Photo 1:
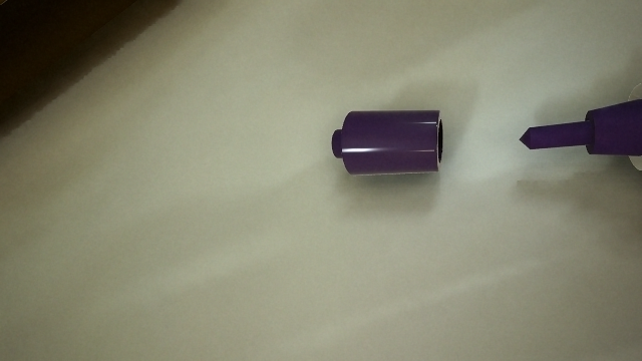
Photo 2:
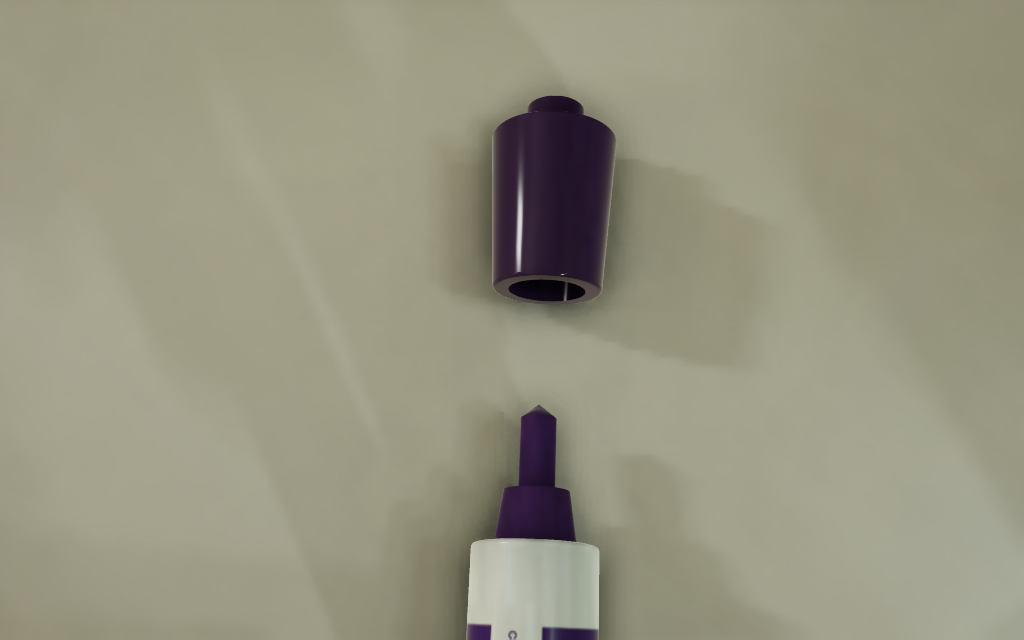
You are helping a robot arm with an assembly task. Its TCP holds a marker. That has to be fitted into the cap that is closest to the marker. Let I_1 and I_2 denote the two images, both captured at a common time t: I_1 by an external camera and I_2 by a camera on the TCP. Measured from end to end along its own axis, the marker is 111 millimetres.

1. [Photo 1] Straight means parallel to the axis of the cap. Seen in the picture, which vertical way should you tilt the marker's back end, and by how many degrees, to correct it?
Down, 5°
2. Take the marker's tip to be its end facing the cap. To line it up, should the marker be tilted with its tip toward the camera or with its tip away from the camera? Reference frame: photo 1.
Tilt it 4° with its tip toward the camera.
